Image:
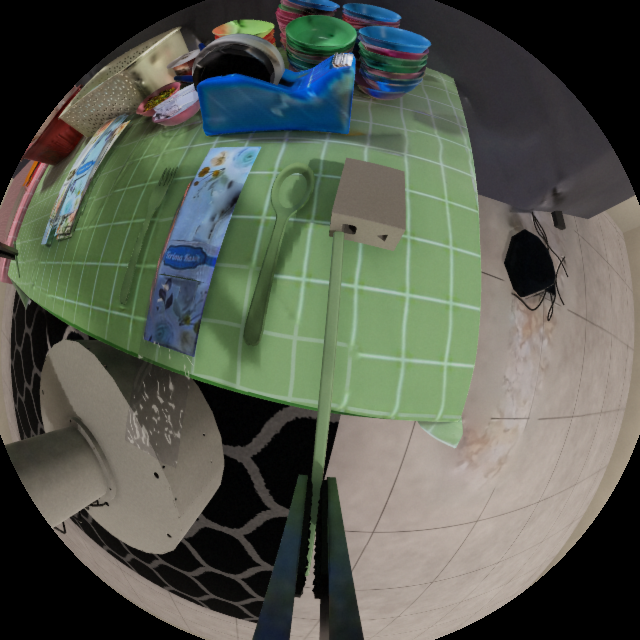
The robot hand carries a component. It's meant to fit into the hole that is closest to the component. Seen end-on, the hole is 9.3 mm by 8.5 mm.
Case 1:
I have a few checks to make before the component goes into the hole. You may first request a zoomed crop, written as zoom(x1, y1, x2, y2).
zoom(300, 190, 400, 290)
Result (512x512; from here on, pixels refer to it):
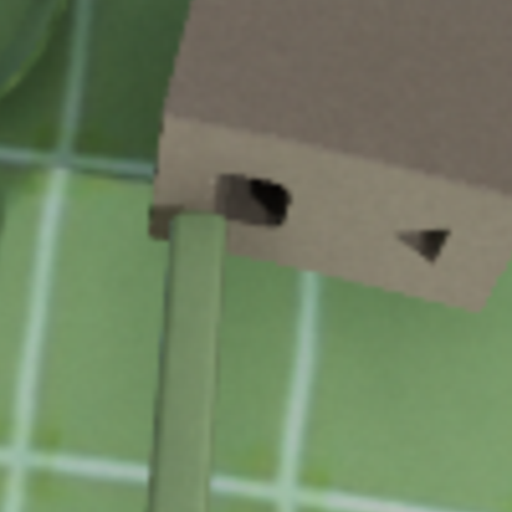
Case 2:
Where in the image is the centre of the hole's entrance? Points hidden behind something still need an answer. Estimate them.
(248,201)
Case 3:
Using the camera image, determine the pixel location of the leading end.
(199,224)
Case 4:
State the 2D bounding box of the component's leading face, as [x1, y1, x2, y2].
[170, 207, 227, 242]
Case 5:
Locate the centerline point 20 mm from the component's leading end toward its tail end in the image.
(190,357)
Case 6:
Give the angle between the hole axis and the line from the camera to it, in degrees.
50
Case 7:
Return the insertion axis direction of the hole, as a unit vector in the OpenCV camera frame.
[0.20, -0.93, 0.29]
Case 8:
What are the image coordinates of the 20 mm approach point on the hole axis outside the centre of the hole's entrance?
(222,338)
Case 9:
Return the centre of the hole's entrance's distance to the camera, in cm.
14.4 cm
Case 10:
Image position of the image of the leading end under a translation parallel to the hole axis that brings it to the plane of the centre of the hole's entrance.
(202,213)
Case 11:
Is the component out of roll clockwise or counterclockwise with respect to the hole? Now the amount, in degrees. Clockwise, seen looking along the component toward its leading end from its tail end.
Unclear from this view: probably between 3° clockwise and 30° counterclockwise. I'd look again from closer, or from another side.
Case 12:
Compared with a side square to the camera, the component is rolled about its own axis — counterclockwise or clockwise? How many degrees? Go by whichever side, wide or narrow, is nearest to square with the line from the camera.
Can't tell exactly from this view: probably between 23° clockwise and 11° counterclockwise. A closer look or another angle would help.
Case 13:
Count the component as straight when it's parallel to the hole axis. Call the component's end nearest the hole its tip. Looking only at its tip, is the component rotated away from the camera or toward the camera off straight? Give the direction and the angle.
Away from the camera, 4°
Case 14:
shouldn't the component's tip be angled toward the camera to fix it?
yes
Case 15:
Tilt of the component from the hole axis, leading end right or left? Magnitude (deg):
6° left
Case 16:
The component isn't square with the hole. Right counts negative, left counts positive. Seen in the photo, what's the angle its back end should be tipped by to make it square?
6°
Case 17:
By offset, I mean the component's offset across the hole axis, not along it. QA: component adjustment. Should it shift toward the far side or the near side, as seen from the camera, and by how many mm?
Near side, 4.2 mm
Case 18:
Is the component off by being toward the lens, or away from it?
Away from the lens, 4.2 mm.
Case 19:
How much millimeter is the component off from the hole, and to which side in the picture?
5.1 mm to the left
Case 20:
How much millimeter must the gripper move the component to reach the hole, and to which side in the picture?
5.1 mm to the right
